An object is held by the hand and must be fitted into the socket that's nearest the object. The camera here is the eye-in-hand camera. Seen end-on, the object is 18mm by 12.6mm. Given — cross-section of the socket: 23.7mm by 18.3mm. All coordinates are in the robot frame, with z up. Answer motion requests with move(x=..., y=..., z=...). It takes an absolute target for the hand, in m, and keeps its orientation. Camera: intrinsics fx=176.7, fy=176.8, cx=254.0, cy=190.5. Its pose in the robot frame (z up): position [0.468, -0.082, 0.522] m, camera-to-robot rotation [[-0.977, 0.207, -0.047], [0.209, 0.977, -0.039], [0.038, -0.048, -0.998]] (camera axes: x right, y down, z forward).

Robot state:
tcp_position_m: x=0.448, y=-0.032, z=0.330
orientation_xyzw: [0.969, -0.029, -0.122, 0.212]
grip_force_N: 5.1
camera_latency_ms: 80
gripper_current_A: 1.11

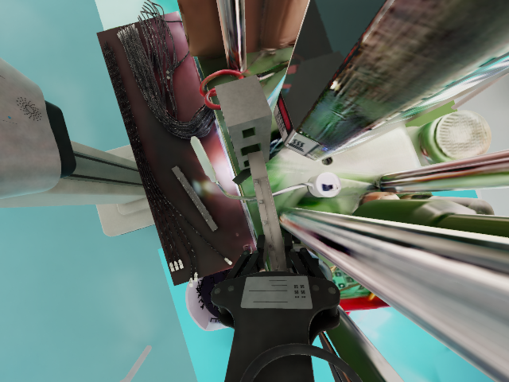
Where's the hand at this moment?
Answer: x=0.448, y=-0.032, z=0.330
